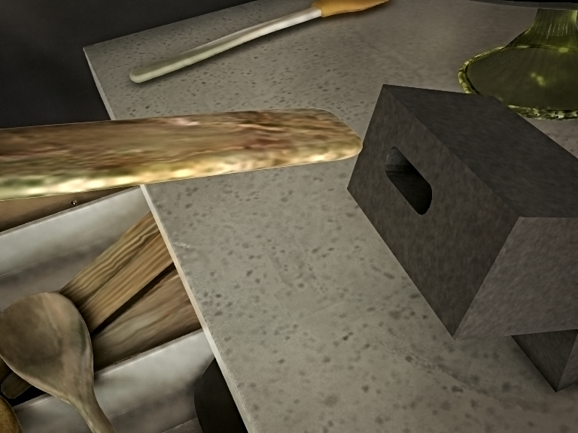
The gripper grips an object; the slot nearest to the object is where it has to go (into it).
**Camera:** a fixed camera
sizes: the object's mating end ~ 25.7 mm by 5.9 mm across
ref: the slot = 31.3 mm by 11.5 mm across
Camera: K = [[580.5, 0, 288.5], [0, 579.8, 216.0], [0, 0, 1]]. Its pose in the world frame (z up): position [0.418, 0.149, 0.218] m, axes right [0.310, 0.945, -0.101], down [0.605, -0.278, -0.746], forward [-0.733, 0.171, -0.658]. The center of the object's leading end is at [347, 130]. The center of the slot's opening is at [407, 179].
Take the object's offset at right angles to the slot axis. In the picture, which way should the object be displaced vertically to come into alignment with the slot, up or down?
Down
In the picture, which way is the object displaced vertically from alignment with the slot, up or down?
Up
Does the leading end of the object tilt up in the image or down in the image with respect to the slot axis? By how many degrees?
up, 8.6 degrees
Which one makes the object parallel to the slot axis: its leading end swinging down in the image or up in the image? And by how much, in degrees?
down, 8.6 degrees
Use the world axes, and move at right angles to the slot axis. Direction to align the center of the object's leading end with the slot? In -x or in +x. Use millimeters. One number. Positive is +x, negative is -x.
-3
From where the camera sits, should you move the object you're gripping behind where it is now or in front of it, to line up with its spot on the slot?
Behind
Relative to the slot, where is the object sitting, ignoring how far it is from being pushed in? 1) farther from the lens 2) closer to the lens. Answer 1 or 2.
2
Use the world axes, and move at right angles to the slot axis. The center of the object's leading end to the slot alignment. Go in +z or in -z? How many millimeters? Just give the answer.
-z, 18 mm
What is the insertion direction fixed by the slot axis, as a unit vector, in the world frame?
[0.00, 0.93, -0.36]
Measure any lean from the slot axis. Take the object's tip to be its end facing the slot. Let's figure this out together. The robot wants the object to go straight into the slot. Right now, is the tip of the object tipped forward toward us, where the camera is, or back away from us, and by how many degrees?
Back away from us, 8.7 degrees.
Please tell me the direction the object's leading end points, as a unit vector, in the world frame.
[-0.20, 0.93, -0.30]
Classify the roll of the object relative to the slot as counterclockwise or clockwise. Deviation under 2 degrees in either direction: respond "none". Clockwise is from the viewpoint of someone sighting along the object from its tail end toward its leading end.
none
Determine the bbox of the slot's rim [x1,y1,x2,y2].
[385, 146, 431, 213]
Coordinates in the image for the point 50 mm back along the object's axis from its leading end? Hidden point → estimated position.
[190, 147]
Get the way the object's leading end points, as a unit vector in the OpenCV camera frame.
[0.85, -0.16, 0.50]
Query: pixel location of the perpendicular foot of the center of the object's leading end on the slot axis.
[325, 176]
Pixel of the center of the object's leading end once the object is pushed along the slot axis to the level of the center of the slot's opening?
[433, 136]
